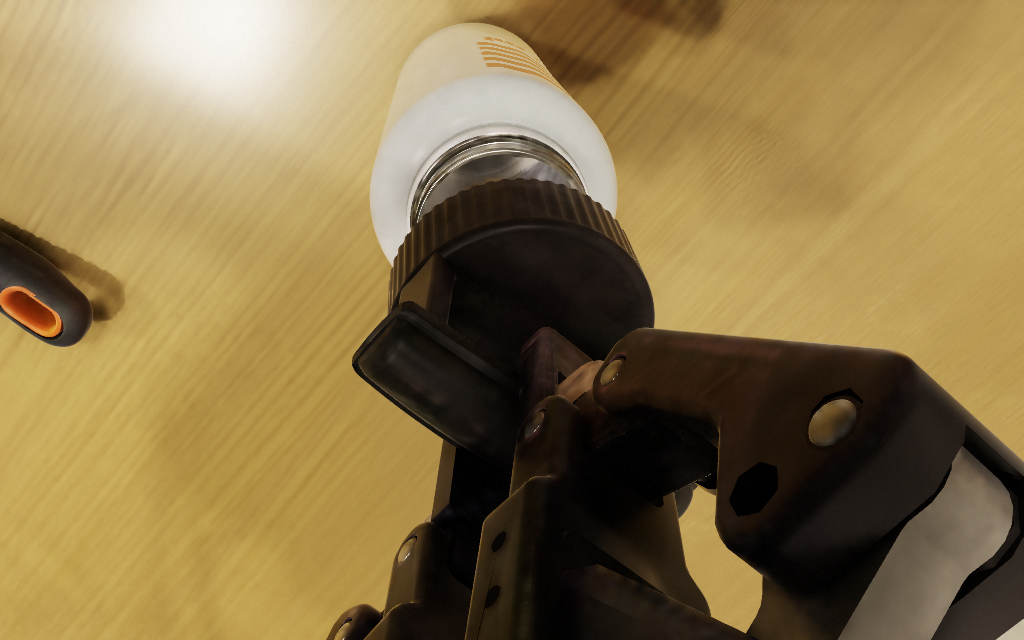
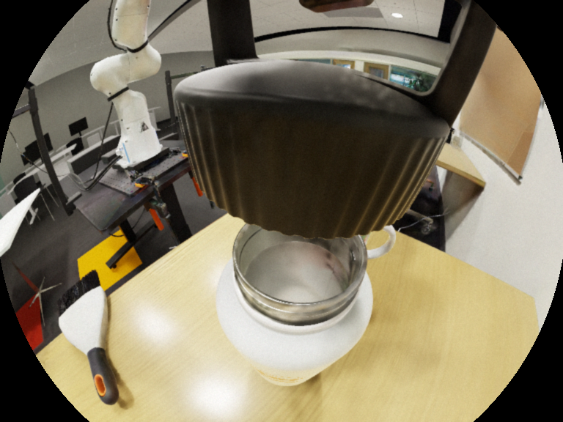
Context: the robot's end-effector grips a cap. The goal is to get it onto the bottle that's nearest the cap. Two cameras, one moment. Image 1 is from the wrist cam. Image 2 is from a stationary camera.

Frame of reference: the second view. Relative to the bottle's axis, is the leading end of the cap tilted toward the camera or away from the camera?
Away

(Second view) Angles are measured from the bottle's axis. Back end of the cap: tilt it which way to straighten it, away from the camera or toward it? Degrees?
Away from the camera, 10°

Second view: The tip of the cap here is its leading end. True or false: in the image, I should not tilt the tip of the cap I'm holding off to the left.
True

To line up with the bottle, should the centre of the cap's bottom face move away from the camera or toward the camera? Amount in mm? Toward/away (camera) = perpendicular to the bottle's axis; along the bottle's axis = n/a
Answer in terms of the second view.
0.0 mm
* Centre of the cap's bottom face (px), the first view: [513, 289]
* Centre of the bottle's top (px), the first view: [504, 238]
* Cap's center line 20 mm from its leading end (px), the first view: [522, 333]
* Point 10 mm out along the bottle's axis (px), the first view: [506, 249]
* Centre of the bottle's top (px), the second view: [301, 243]
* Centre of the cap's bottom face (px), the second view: [307, 148]
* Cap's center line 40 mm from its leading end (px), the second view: [321, 12]
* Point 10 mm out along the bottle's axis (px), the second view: [302, 225]
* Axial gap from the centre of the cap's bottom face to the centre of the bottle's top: 41.0 mm
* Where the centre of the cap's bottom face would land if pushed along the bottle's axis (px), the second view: [300, 243]
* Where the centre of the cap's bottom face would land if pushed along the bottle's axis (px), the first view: [503, 238]
